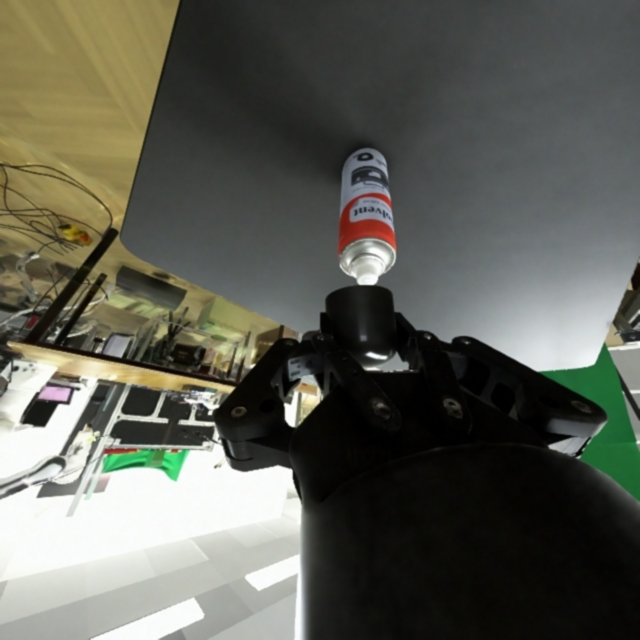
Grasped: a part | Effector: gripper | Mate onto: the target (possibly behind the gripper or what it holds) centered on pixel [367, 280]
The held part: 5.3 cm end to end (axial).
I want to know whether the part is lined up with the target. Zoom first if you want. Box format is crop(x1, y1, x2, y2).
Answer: crop(290, 260, 440, 410)
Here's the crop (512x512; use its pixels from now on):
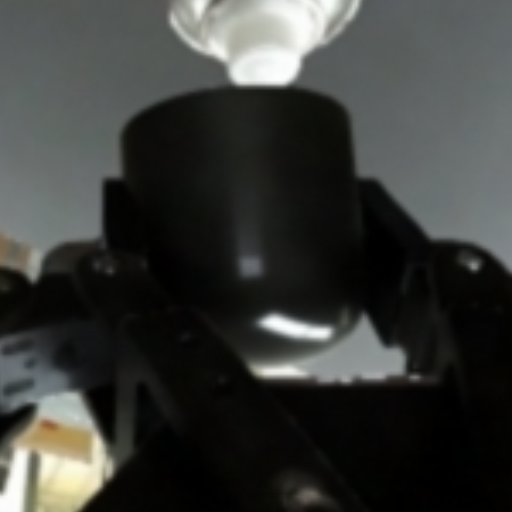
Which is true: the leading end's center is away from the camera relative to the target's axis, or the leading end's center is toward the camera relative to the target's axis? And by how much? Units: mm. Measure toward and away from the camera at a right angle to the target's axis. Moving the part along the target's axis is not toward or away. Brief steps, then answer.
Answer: Leading end at [232, 134], target at [262, 71]
Gap along the axis ≈ 23.1 mm
Pushed straight on, it lands at [232, 55]
Its miss has a component of 17.2 px toward the camera
Scale that way ≈ 2.53 px/mm
Offset = 17.2 / 2.53 = 6.8 mm
So: 6.8 mm toward
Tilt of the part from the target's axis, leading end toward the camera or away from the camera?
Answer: Toward
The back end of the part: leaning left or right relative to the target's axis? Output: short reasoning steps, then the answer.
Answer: Leading end at [232, 134]
50 mm back along its center line: [247, 353]
If it were straight, that would be at [233, 344]
The difference has a component of 13.4 px right
At about 4.94 px/mm, that's 13.4 / 4.94 = 2.7 mm
Its back end leans asin(2.7 / 50) = 3° that way, so its leading end points left
So: Right
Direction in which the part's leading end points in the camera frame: [-0.01, -0.95, 0.30]
